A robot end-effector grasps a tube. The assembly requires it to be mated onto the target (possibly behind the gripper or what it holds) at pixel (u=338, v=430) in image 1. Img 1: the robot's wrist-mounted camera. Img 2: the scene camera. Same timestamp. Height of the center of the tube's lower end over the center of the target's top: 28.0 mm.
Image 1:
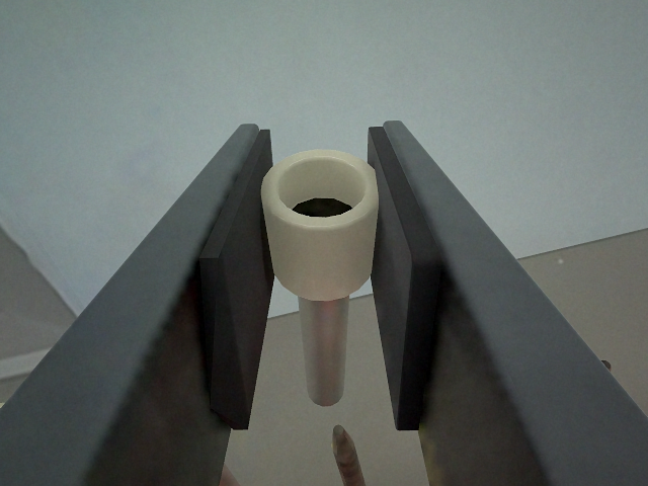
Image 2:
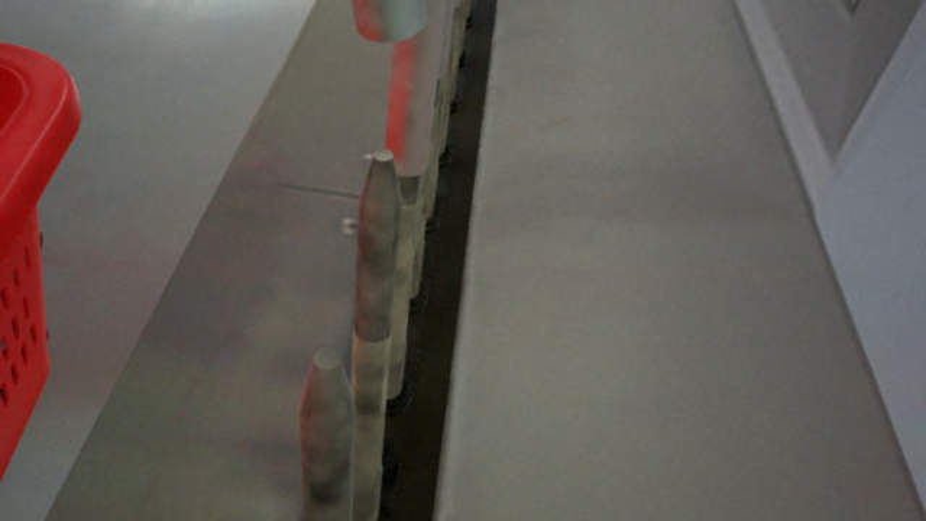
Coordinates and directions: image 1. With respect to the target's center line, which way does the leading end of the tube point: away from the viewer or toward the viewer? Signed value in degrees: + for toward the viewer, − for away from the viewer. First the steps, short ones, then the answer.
Leading end at (325, 388)
50 mm back along its center line: (323, 301)
If it were straight, that would be at (293, 279)
The difference has a component of 26.6 px toward the viewer
At about 2.86 px/mm, that's 26.6 / 2.86 = 9.3 mm
Its top leans asin(9.3 / 50) = 11° that way, so its leading end points away from the viewer
Answer: -11
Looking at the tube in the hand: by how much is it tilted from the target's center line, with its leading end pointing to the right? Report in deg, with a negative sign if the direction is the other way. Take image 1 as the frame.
-6
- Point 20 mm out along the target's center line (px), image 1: (329, 401)
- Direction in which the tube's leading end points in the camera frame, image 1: [0.01, 0.67, 0.74]
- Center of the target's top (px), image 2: (383, 154)
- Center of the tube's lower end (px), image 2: (391, 21)
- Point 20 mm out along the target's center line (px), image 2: (388, 63)
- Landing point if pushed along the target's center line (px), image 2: (383, 154)
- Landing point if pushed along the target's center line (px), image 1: (338, 430)
